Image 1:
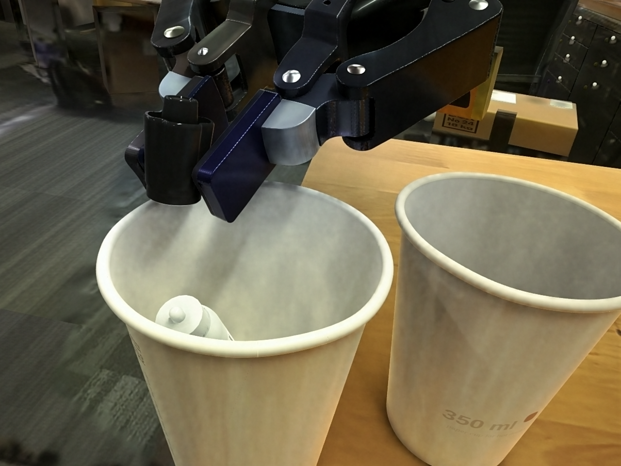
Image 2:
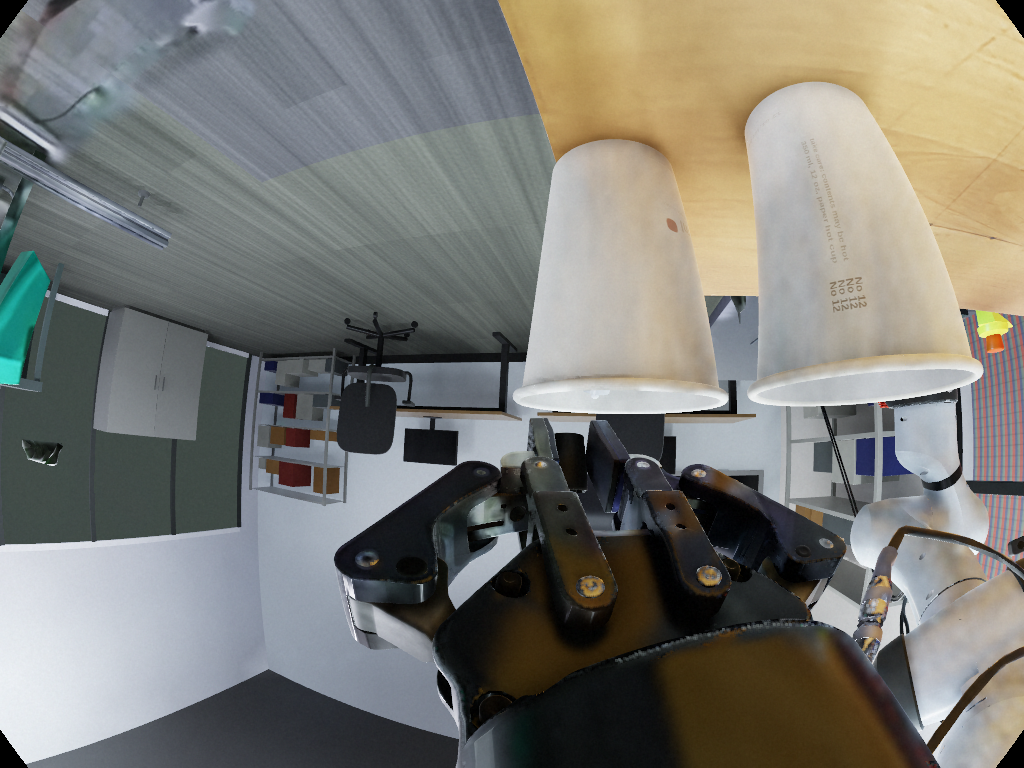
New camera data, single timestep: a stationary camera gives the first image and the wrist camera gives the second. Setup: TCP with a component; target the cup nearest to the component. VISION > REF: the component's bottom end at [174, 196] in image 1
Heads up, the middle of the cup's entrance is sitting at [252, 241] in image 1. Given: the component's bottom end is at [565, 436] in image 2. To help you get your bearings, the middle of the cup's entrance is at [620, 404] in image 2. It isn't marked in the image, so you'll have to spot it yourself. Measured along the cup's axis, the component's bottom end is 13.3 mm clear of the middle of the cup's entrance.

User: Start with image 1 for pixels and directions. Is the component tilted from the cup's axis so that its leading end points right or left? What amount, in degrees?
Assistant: Left, 7.6°
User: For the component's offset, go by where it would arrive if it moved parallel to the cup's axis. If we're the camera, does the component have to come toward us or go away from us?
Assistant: toward us
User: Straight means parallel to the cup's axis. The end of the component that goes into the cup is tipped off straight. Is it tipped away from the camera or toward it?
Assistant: toward
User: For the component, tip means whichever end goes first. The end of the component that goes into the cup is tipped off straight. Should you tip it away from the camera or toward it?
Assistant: away
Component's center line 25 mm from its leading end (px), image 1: [180, 111]
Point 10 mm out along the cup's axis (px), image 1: [252, 213]
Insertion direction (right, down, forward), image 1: [-0.08, 0.84, 0.53]
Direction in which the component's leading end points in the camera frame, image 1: [-0.18, 0.91, 0.36]
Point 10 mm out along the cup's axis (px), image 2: [620, 429]
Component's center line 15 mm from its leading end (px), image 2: [565, 471]
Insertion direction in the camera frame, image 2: [0.04, -0.99, 0.15]
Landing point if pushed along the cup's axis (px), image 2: [566, 404]
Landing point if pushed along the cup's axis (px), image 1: [177, 234]
